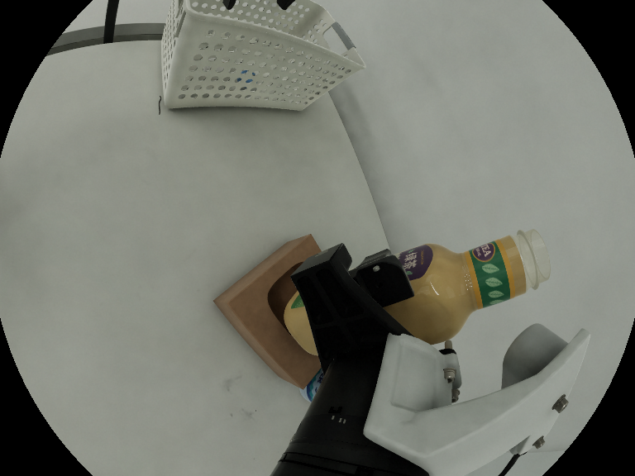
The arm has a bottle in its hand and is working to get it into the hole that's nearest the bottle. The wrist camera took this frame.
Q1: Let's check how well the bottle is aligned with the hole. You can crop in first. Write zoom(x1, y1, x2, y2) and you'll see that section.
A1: zoom(180, 86, 570, 476)
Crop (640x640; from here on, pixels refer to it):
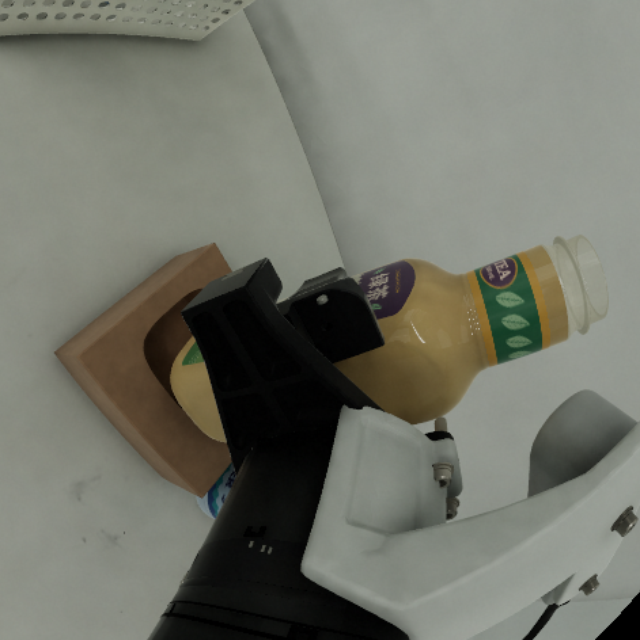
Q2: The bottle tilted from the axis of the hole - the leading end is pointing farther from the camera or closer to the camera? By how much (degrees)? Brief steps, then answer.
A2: If it were straight, the bottle would be seen about 38° from end-on
It's seen about 48° from end-on
Its back end leans 48 - 38 = 10° farther from the camera, so its leading end points closer to the camera
So: closer, 10°
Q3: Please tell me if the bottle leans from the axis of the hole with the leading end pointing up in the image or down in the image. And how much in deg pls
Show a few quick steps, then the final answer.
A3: Leading end at (211, 382)
50 mm back along its center line: (284, 369)
If it were straight, that would be at (275, 388)
The difference has a component of 18.3 px up in the image
At about 1.96 px/mm, that's 18.3 / 1.96 = 9.3 mm
Its back end leans asin(9.3 / 50) = 11° that way, so its leading end points down in the image
So: down, 11°
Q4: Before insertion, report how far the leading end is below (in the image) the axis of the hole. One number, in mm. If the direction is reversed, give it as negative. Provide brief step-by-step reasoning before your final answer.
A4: Leading end at (211, 382), hole at (201, 351)
Gap along the axis ≈ 9.4 mm
Pushed straight in, it lands at (202, 380)
Its miss has a component of 29.0 px down in the image
Scale that way ≈ 1.62 px/mm
Offset = 29.0 / 1.62 = 17.9 mm
So: 17.9
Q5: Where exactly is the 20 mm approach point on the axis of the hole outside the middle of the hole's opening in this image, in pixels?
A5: (222, 352)
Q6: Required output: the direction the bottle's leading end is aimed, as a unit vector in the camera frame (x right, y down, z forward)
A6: [-0.76, 0.33, 0.56]
